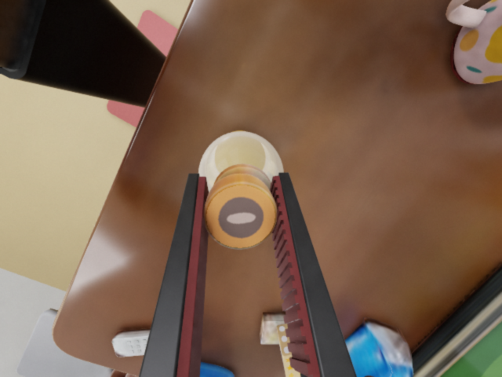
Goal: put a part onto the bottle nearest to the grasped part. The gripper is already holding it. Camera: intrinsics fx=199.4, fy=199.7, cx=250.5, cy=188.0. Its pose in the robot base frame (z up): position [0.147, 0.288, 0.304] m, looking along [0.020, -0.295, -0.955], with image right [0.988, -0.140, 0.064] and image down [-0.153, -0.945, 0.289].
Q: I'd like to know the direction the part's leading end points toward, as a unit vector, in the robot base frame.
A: [-0.03, 0.02, -1.00]
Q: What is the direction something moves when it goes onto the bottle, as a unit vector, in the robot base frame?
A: [0.00, 0.00, -1.00]
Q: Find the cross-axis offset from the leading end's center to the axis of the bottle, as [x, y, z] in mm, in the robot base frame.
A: [1.9, -0.3, 0.0]
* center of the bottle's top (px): (243,196)
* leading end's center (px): (240,205)
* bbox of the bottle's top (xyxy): [212, 167, 272, 224]
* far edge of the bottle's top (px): (244,224)
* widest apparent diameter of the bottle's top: 60 px
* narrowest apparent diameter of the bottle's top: 56 px
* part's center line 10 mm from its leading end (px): (240,214)
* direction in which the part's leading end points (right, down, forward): [-0.09, -0.30, 0.95]
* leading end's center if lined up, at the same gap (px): (243,205)
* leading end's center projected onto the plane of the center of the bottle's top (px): (239,197)
